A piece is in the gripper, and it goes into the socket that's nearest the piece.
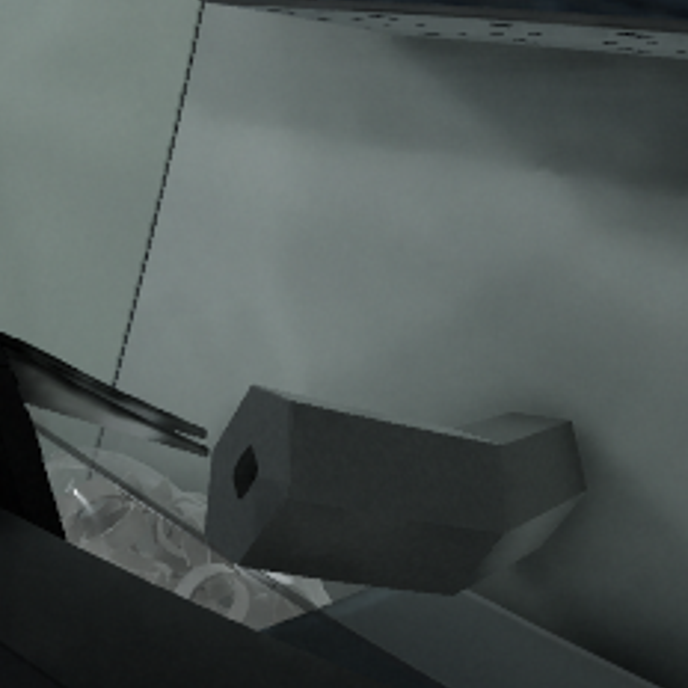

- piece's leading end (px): (206, 443)
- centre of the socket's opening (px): (245, 472)
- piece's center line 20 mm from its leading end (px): (103, 404)
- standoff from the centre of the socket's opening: 9.7 mm
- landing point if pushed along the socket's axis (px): (256, 453)
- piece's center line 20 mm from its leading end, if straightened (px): (99, 418)
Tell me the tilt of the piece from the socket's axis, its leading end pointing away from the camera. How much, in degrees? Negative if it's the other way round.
0
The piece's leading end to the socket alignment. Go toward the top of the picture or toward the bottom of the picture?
down
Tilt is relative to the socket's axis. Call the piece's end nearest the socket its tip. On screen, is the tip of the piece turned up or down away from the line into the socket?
down
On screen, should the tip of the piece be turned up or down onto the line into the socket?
up
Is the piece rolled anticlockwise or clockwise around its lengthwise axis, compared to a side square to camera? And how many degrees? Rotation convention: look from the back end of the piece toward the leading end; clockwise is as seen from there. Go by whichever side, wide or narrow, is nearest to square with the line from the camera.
Unclear from this view: probably between 66° clockwise and 30° clockwise. A closer look or another angle would help.
